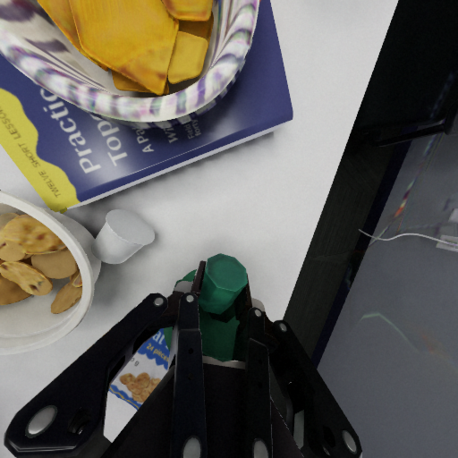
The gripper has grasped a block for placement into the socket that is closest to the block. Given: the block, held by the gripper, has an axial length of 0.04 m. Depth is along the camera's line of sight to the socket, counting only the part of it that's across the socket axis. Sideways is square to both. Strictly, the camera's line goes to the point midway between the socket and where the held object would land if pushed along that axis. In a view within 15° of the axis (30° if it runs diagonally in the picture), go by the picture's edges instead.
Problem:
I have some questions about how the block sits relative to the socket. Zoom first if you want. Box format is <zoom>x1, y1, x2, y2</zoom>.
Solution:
<zoom>170, 250, 270, 350</zoom>
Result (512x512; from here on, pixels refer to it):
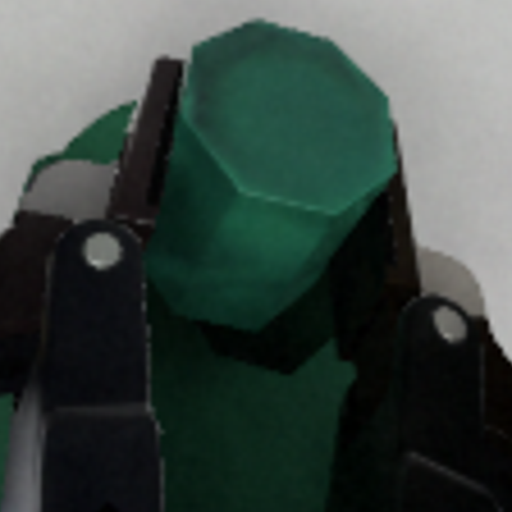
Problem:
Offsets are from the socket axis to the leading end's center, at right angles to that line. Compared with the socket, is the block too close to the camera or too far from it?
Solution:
Too close
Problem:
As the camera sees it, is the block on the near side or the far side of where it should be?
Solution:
the near side
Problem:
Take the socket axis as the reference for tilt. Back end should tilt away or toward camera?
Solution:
away
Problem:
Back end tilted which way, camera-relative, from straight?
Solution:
Toward the camera.
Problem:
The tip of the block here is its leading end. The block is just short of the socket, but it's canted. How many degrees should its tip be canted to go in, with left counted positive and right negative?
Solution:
+5°
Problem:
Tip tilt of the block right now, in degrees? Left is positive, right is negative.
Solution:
-5°
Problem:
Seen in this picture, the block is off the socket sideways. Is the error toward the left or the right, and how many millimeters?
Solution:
Toward the left, 9.9 mm
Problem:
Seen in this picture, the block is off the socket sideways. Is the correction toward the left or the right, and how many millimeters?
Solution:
Toward the right, 9.9 mm
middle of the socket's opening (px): (256, 270)
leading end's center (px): (225, 228)
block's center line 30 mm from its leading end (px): (273, 135)
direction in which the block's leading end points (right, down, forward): [-0.34, 0.78, 0.53]
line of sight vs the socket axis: 41 degrees
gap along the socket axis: 10.4 mm
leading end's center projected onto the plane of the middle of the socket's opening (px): (203, 257)
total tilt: 10 degrees
